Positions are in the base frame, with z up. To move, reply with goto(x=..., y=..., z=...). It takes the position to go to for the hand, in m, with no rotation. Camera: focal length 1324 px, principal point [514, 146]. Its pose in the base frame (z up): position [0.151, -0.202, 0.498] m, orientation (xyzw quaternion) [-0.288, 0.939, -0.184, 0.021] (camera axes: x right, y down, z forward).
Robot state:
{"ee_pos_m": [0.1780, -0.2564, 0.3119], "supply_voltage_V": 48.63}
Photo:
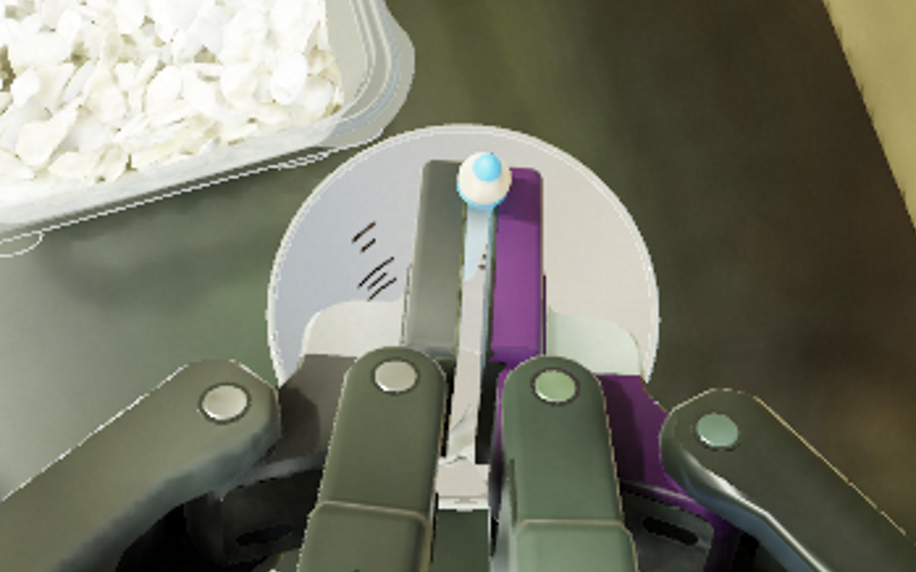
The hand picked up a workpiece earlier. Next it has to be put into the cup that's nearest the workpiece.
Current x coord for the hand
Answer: 0.1780
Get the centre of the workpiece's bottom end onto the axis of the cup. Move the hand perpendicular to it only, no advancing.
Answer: goto(x=0.1720, y=-0.2488, z=0.3119)
